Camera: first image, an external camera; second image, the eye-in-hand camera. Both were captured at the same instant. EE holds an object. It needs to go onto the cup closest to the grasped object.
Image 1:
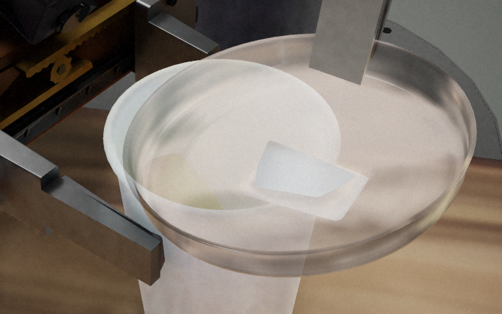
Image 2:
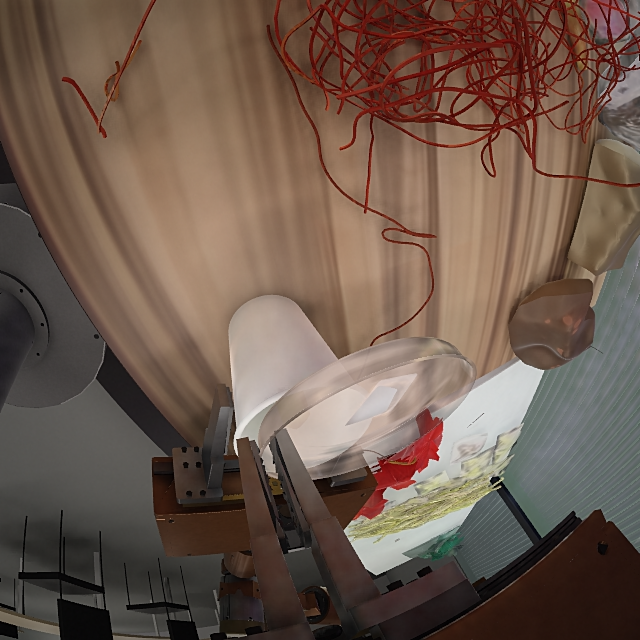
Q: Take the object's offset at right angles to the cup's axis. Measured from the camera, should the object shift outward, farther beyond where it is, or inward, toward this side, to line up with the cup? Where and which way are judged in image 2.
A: Outward
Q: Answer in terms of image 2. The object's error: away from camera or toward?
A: Toward the camera.
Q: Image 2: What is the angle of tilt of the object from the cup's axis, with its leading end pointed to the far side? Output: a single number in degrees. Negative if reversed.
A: -9
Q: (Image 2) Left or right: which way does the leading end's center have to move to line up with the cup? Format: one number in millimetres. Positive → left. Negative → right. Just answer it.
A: 26.9
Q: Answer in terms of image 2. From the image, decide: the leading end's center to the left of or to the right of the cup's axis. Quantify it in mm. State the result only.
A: right, 26.9 mm
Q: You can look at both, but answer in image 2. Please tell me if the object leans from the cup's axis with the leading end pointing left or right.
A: right
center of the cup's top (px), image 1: x=222, y=129
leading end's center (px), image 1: x=299, y=161
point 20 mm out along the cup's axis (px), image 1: x=224, y=76
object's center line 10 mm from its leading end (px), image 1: x=296, y=132
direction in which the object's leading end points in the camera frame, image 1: [0.12, 0.77, 0.63]
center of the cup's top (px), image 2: x=307, y=435
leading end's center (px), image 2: x=363, y=409
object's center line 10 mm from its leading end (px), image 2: x=373, y=430
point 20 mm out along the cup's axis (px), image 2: x=322, y=469
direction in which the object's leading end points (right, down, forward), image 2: [-0.32, -0.69, 0.65]
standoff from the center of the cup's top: 14.1 mm
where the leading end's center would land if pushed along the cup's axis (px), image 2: x=350, y=385
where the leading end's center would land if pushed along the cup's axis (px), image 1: x=296, y=198
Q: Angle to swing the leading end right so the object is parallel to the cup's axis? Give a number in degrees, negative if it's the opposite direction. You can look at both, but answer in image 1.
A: -9
